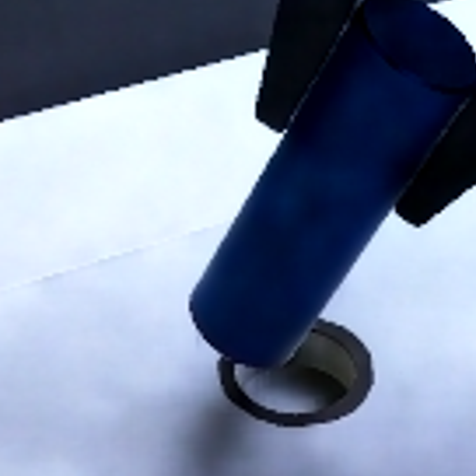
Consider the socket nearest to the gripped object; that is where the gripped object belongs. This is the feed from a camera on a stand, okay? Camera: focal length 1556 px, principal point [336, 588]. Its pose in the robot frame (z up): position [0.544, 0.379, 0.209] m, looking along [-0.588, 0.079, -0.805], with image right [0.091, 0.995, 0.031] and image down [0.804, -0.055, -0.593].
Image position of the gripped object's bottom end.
[242, 324]
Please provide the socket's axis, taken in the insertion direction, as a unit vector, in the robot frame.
[0.00, 0.00, -1.00]
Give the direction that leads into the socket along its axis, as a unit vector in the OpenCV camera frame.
[-0.03, 0.59, 0.80]
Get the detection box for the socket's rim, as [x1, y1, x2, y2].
[234, 325, 355, 412]
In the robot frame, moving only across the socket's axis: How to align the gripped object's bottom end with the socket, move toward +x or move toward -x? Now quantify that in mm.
-x, 0.4 mm
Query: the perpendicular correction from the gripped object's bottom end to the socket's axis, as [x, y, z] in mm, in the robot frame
[-0.4, 7.4, 0.0]
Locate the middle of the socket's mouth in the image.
[295, 368]
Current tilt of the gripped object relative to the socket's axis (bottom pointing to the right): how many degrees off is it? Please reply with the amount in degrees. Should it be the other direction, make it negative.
-25.6
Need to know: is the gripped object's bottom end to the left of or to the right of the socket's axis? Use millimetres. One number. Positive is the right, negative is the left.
-7.3
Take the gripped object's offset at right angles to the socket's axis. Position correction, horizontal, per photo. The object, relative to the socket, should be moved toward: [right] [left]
Right
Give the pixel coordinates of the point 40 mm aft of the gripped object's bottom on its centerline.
[384, 103]
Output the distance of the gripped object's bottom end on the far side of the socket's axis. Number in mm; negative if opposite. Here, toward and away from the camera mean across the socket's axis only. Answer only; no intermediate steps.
-0.8
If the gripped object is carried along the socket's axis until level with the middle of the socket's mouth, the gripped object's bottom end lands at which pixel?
[243, 372]
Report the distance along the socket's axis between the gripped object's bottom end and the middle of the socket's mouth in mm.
9.4 mm
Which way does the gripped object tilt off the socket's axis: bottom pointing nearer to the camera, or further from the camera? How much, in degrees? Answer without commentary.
further, 0.9°
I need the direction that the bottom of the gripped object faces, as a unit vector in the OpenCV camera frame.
[-0.46, 0.53, 0.72]
